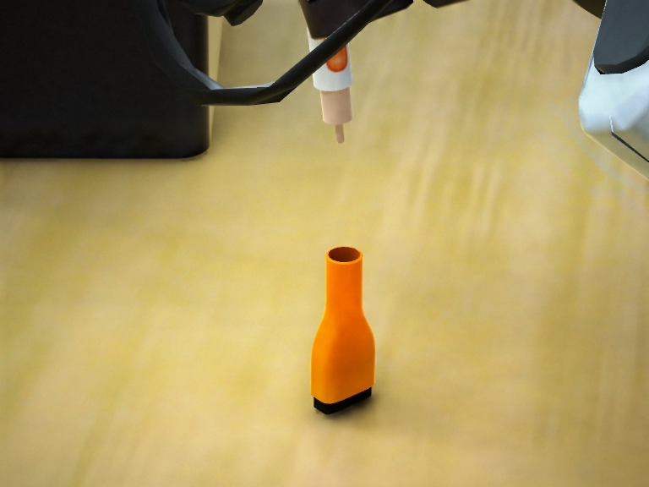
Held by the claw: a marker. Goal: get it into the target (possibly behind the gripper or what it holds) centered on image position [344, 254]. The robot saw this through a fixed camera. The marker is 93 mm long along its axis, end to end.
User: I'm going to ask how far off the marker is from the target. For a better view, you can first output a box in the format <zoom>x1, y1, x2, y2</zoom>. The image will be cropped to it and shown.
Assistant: <zoom>130, 0, 490, 360</zoom>
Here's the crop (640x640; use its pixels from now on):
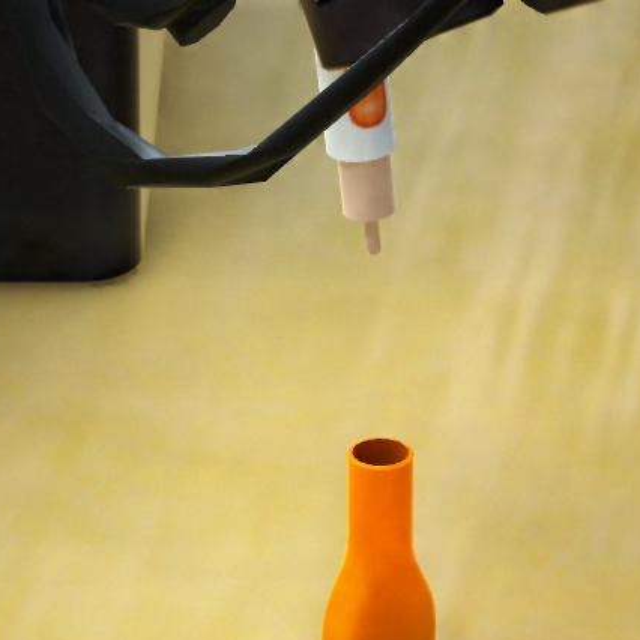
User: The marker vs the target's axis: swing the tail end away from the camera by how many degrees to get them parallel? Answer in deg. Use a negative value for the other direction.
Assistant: 0
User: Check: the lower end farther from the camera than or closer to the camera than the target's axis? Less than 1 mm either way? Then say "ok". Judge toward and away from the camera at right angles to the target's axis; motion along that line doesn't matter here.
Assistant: Closer
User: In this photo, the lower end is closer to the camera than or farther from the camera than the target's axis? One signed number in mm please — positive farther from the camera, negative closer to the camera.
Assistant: -2.8
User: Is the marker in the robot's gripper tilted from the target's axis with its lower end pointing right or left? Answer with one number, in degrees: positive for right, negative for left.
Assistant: 6
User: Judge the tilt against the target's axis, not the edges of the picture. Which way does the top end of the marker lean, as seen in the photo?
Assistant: Left
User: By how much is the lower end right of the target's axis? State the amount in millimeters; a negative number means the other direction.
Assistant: -1.2
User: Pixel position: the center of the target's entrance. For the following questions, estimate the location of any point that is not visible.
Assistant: (380,452)
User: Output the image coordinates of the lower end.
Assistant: (374,254)
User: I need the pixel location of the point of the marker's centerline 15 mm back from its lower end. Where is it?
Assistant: (365,164)
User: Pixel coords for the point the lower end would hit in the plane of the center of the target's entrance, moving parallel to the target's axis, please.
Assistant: (372,460)
